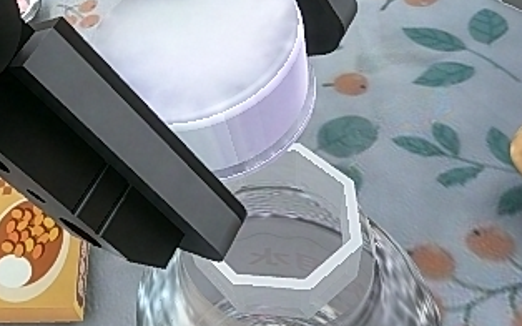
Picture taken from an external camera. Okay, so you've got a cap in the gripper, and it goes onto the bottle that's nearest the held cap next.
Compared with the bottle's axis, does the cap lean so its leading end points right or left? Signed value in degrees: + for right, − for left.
6

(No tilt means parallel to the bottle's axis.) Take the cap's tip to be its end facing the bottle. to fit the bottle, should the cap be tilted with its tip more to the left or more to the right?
left

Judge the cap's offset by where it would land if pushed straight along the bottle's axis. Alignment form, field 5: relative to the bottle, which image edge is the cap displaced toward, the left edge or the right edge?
Left edge

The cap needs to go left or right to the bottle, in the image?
Right

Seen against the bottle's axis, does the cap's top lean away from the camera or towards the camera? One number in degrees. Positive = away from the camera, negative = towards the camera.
-3

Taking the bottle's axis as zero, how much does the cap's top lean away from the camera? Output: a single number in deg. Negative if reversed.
-3

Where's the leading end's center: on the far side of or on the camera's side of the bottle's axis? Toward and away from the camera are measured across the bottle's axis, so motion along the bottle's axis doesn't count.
far side

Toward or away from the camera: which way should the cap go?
Toward the camera
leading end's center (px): (204,96)
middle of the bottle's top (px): (268,207)
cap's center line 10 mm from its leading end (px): (188,53)
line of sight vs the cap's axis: 40°
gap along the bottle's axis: 12 mm
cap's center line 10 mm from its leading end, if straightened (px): (195,49)
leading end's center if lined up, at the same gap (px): (264,160)
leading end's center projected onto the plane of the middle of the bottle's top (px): (213,144)
